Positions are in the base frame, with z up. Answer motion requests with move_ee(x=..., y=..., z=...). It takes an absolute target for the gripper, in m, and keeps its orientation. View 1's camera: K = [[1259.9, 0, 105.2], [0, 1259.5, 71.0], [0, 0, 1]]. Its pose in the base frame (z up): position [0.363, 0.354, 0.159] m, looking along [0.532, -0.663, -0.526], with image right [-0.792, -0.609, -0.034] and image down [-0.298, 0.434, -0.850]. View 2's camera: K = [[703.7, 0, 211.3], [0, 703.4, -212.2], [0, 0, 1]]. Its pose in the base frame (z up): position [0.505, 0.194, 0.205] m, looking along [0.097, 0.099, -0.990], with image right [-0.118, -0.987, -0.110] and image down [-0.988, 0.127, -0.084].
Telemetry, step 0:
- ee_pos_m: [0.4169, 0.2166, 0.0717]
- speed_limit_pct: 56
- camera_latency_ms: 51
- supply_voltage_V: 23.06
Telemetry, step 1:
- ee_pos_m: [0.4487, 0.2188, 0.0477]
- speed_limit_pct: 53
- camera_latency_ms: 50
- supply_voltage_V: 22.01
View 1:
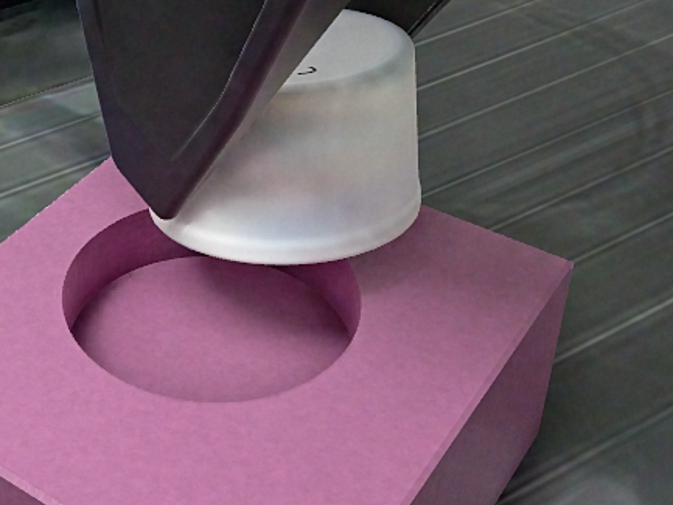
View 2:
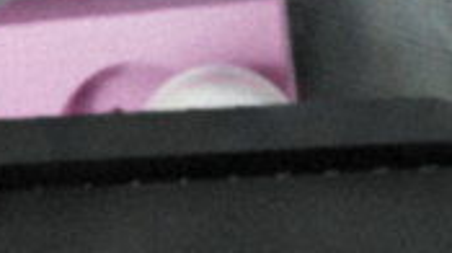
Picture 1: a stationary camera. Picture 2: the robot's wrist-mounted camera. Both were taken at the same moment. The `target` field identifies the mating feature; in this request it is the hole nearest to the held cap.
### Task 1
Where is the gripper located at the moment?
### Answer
[0.4487, 0.2188, 0.0477]
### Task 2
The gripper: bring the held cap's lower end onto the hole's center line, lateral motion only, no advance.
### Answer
move_ee(x=0.4493, y=0.2376, z=0.0477)
